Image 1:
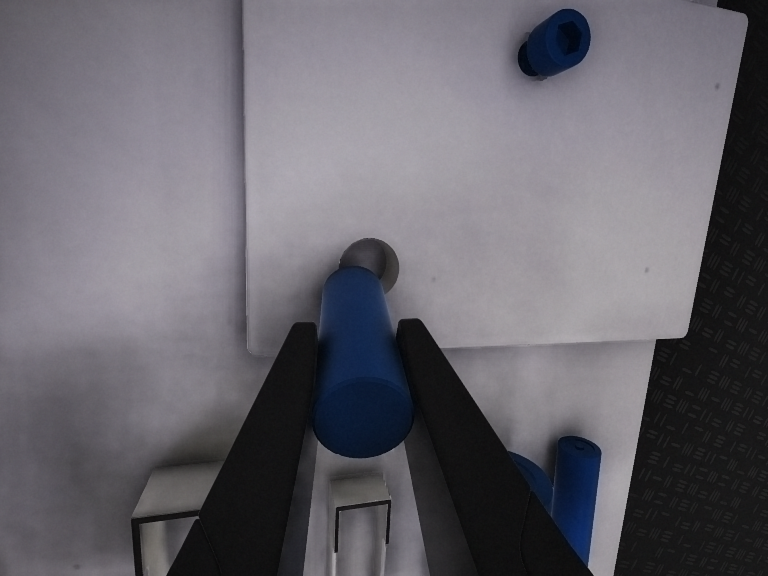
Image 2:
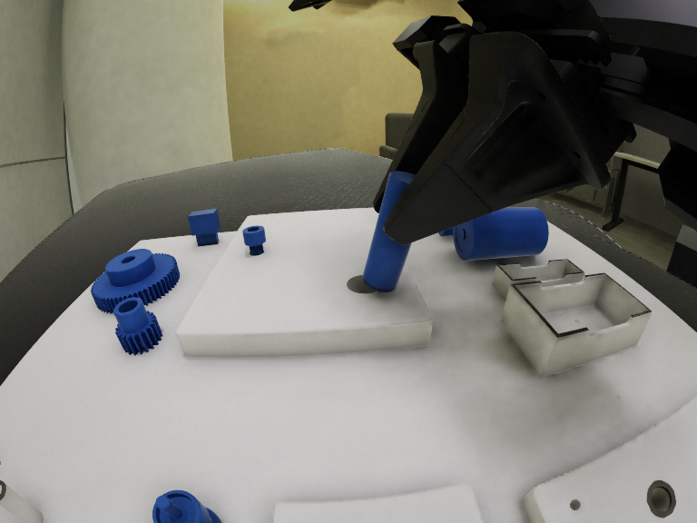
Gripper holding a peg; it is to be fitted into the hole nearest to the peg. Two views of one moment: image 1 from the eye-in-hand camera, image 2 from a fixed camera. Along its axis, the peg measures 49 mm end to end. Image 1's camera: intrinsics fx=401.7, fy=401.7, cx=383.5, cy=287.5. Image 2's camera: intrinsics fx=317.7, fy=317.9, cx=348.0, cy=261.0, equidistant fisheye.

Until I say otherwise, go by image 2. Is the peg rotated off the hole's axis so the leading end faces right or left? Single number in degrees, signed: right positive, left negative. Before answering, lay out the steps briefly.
Leading end at (379, 281)
30 mm back along its center line: (397, 222)
If it were straight, that would be at (380, 217)
The difference has a component of 17.0 px right
At about 2.48 px/mm, that's 17.0 / 2.48 = 6.9 mm
Its tail end leans asin(6.9 / 30) = 13° that way, so its leading end points left
Answer: -13

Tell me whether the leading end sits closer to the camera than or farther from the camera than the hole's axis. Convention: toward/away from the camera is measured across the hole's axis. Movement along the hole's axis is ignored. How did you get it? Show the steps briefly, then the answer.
Image 2: leading end at (379, 281), hole at (364, 283)
Image 1: leading end at (353, 293), hole at (369, 269)
Let g be the gap along the axis, d the offset away from image 2's camera, and s the offset to the right in image 2
s ≈ 6.6 mm
In image 2 it looks 0.8 mm out along the axis: 0.86 g + 0.51 d - 0.01 s = 0.8
In image 1 it looks -0.1 mm out along the axis: 0.26 g + 0.88 d + 0.4 s = -0.1
Solving: g = 3.5 mm, d = -4.1 mm
Answer: Closer

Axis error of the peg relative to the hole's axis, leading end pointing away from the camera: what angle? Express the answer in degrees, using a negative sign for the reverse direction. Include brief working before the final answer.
If it were straight, the peg would be seen about 60° from end-on
It's seen about 55° from end-on
Its tail end leans 60 - 55 = 5° closer to the camera, so its leading end points farther from the camera
Answer: +5
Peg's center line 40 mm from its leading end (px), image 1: (360, 386)
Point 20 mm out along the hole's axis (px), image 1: (388, 282)
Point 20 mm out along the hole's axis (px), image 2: (364, 243)
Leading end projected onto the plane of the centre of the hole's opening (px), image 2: (379, 288)
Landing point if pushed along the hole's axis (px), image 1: (350, 290)

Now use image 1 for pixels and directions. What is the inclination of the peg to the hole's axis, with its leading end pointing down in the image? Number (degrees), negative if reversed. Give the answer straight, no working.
-12

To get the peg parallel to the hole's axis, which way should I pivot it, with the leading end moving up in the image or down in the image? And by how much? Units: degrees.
Down, 12°
